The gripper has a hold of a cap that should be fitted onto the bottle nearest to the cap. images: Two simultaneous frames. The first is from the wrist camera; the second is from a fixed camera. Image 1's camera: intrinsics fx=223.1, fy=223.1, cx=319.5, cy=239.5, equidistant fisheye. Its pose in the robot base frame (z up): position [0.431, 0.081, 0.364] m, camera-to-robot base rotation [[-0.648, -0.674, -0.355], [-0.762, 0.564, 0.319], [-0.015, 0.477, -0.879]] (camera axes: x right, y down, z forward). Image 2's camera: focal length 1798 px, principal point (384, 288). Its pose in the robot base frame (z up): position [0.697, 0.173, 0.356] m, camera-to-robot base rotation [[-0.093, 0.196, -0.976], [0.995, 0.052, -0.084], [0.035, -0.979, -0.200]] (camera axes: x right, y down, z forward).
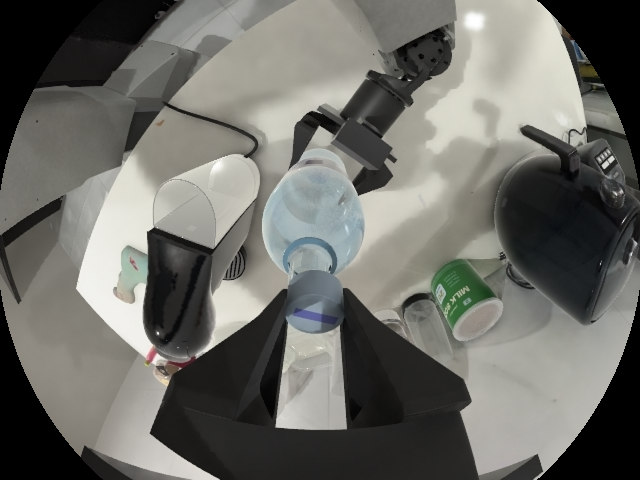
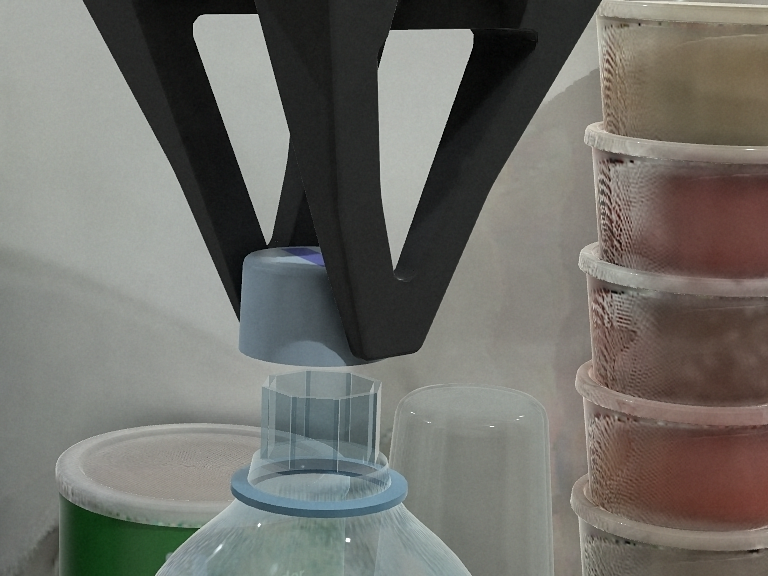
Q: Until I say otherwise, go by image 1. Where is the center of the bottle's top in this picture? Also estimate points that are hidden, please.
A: (307, 282)
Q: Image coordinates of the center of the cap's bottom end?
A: (315, 291)
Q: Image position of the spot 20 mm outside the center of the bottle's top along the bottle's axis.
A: (305, 309)
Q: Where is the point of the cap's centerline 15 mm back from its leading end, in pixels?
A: (314, 313)
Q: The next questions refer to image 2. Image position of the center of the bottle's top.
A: (322, 383)
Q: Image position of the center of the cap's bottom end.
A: (315, 349)
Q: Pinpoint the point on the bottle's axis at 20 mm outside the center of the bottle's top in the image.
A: (325, 277)
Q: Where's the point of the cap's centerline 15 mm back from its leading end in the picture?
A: (318, 270)
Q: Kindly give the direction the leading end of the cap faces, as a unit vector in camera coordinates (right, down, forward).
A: [-0.04, 0.98, 0.18]
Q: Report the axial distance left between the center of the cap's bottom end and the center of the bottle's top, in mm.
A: 5.4 mm
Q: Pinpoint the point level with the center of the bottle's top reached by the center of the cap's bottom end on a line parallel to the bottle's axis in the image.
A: (314, 377)
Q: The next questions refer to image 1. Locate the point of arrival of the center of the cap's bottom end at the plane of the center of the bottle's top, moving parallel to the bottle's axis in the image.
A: (315, 285)
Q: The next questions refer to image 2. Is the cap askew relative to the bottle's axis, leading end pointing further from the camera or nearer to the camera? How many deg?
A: Nearer, 1°
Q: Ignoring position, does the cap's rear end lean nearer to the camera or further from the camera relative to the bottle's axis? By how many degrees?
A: Further, 1°
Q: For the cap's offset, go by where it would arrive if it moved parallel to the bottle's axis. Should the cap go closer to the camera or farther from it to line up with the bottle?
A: Closer
